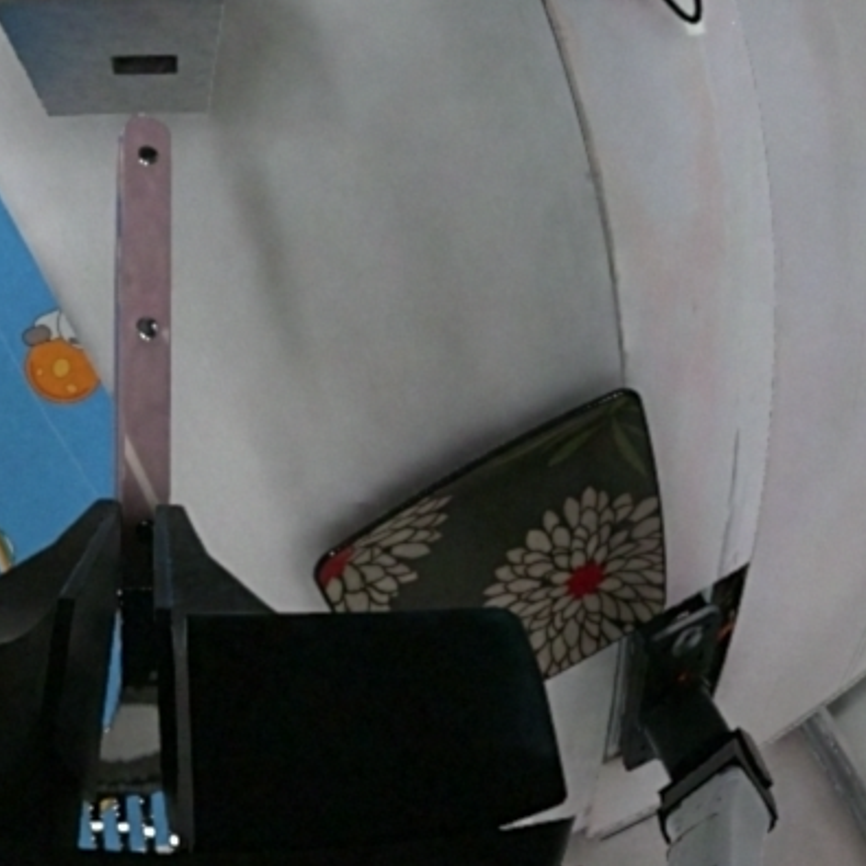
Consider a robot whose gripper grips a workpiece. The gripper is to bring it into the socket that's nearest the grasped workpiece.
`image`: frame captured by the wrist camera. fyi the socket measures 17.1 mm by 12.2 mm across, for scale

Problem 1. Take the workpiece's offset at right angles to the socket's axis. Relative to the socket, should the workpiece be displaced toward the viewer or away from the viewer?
Toward the viewer
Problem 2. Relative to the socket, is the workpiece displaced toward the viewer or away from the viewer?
Away from the viewer
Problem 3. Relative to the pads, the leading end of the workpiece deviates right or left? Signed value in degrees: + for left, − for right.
1
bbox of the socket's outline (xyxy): [109, 54, 178, 75]
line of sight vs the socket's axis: 64°
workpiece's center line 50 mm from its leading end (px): (142, 301)
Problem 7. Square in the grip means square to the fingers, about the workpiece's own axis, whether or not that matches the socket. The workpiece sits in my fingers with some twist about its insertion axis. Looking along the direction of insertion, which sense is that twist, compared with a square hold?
Clockwise
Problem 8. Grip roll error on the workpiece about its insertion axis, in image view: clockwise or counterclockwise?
clockwise
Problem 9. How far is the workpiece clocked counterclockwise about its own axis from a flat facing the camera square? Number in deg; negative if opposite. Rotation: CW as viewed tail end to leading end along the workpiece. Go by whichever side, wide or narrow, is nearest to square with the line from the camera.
-19
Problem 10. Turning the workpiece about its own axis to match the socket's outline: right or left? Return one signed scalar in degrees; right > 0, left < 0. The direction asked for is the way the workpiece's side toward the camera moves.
-21
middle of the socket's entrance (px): (144, 65)
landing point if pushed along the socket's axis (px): (144, 70)
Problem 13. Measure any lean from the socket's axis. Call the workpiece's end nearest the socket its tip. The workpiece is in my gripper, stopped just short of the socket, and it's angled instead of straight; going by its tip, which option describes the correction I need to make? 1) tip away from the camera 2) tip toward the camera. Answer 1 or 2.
2
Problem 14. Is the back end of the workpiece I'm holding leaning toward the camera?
Yes.
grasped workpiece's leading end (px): (144, 123)
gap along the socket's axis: 16 mm
